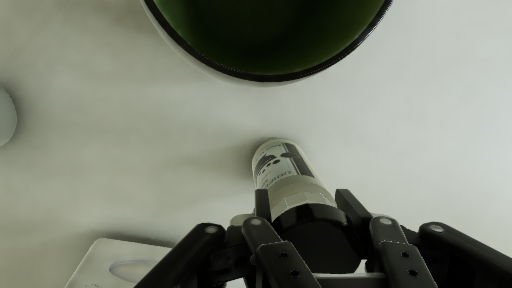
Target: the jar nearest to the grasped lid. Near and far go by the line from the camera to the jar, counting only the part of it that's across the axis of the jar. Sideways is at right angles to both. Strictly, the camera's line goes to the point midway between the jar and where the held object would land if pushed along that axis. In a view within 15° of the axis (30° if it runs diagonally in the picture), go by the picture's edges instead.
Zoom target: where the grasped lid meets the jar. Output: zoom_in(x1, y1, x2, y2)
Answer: zoom_in(230, 148, 370, 288)
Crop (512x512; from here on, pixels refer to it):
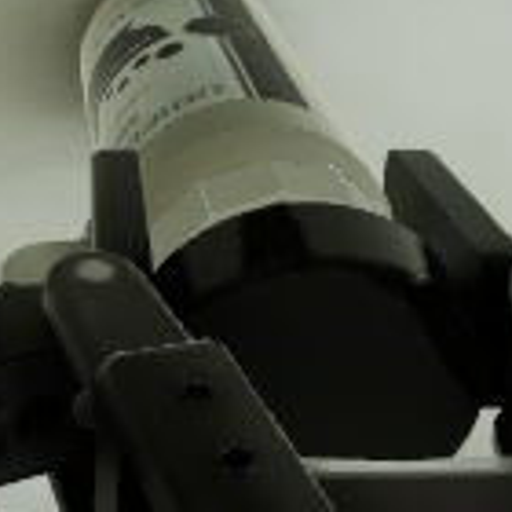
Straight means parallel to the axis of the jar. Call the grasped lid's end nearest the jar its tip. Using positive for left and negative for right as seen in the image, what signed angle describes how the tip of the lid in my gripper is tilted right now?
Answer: -5.3°
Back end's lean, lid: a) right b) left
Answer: b
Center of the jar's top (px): [280, 311]
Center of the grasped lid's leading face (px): [292, 336]
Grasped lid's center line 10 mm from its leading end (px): [308, 392]
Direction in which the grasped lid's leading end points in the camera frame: [-0.02, -0.41, 0.91]
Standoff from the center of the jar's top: 5.1 mm
